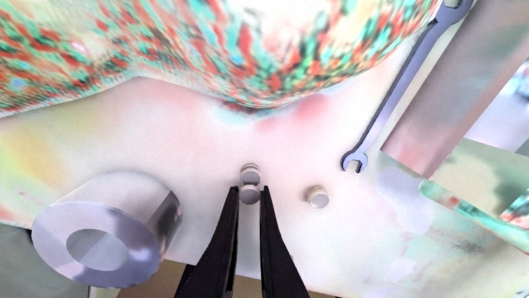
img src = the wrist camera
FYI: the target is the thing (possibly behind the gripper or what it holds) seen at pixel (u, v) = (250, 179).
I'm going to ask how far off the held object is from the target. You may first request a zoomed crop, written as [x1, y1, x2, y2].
[200, 130, 300, 230]
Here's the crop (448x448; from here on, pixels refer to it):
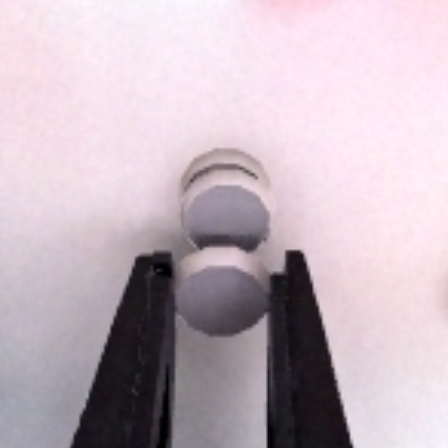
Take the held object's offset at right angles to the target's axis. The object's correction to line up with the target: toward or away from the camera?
Toward
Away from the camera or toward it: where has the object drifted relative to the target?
Away from it
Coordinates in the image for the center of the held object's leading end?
[222, 282]
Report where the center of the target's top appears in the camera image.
[227, 221]
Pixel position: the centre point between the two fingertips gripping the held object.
[221, 274]
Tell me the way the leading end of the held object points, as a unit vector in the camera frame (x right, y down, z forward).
[-0.04, -0.46, 0.89]
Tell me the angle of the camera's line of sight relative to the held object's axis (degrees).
41
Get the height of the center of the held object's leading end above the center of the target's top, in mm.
8.4
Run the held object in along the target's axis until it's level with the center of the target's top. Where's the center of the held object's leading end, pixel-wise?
[224, 252]
